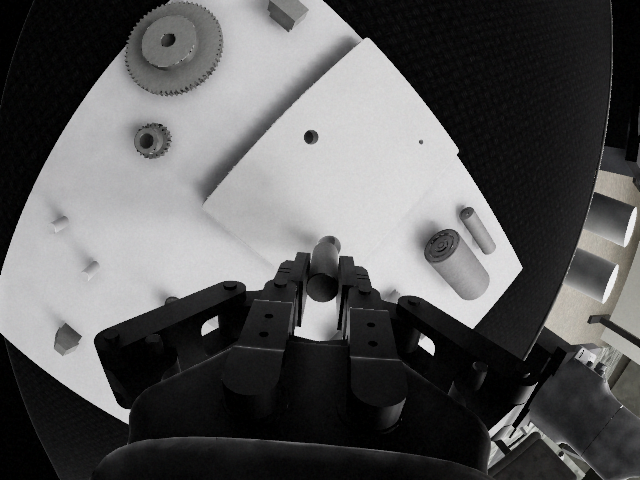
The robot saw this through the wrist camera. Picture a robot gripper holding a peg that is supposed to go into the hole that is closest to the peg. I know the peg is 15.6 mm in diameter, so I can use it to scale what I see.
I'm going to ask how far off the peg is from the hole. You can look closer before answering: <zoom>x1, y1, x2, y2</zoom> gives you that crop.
<zoom>260, 210, 380, 330</zoom>
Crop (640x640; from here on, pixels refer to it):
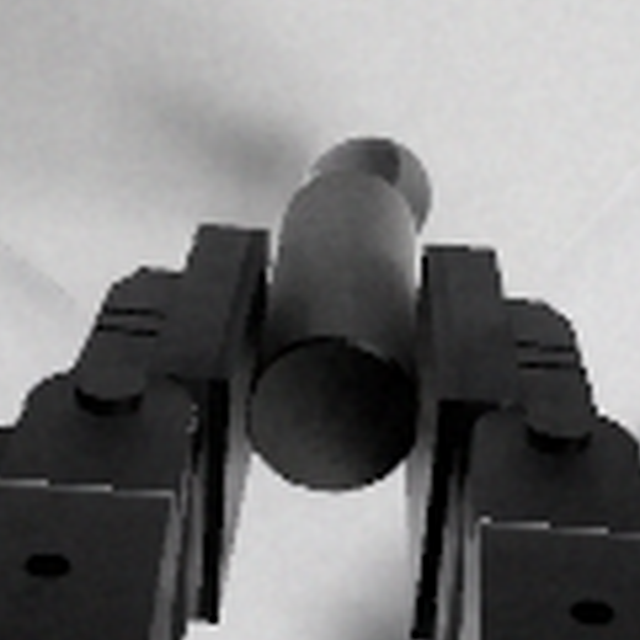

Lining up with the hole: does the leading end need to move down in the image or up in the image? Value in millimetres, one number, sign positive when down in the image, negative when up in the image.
0.5

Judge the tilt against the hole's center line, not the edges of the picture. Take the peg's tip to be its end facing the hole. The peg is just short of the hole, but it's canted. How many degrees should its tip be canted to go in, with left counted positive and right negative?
+16°
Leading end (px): [348, 232]
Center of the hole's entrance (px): [365, 202]
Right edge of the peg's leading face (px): [416, 233]
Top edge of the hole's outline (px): [366, 136]
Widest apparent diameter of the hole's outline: 137 px
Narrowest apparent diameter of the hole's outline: 122 px
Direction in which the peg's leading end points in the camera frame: [0.05, -0.29, 0.96]
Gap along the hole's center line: 10.9 mm
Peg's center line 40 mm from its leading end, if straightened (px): [457, 378]
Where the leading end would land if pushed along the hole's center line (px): [325, 202]
